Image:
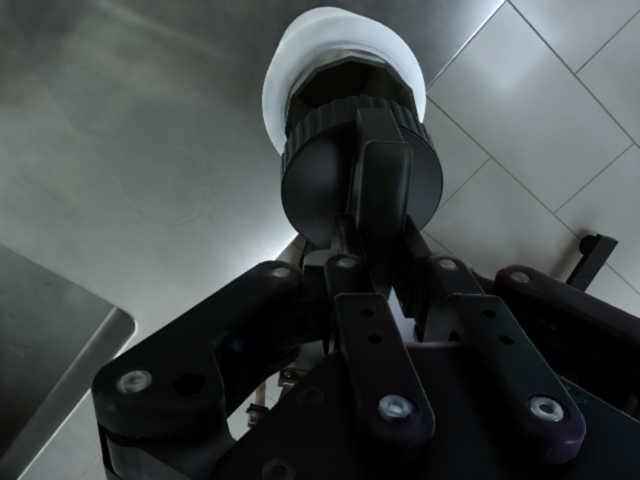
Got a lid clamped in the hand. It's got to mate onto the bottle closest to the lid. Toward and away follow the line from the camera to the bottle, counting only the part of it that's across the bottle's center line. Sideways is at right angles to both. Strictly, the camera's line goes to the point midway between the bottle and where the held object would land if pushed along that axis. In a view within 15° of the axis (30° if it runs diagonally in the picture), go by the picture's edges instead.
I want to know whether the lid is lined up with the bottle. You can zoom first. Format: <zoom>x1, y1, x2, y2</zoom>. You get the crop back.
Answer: <zoom>150, 0, 460, 310</zoom>
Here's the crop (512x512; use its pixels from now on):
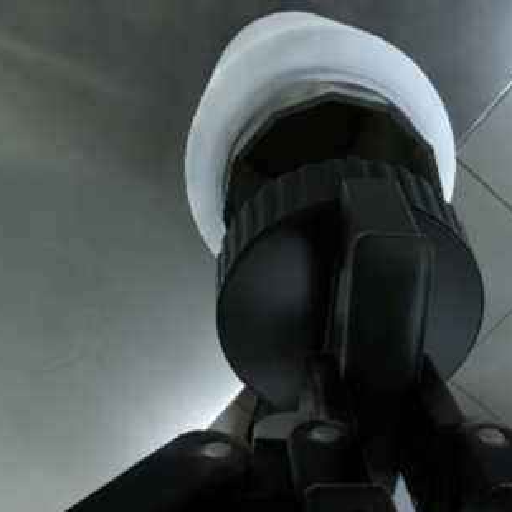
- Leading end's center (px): (341, 278)
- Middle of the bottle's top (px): (333, 212)
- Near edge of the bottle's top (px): (295, 101)
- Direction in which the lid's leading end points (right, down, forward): [-0.04, -0.64, 0.76]
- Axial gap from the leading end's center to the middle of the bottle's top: 13.3 mm
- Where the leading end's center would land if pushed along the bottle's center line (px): (336, 263)
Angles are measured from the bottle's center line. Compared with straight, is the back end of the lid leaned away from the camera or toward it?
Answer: Away from the camera
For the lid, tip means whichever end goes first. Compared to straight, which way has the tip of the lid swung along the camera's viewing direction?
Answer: Toward the camera
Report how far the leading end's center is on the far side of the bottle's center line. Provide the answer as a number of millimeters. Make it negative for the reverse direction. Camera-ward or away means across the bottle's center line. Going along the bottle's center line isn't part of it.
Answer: +14.4
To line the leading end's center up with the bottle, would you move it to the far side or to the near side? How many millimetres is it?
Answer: 14.4 mm to the near side
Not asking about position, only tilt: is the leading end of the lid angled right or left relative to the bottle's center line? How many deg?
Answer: 4° right
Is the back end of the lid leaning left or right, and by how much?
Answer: Left, 4°
